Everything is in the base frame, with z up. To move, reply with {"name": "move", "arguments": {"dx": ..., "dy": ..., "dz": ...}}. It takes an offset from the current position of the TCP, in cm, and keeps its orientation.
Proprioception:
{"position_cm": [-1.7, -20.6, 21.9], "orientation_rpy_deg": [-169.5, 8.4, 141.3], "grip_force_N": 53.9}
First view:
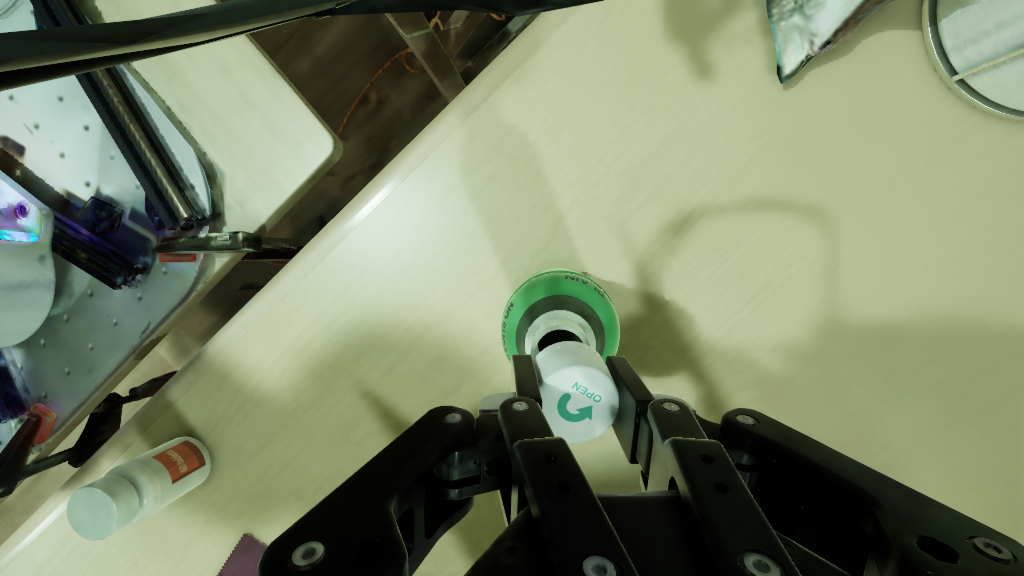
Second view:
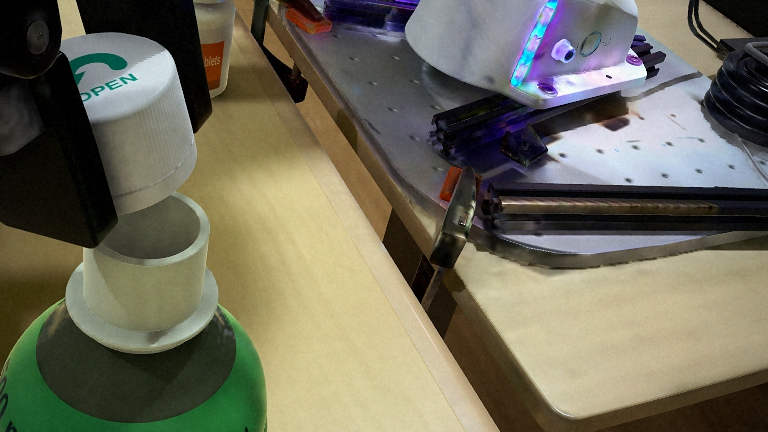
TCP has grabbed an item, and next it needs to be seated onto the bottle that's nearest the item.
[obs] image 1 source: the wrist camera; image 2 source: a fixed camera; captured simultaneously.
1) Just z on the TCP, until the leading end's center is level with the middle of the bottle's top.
{"name": "move", "arguments": {"dx": 0.0, "dy": 0.0, "dz": -1.4}}
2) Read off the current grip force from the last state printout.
53.9 N
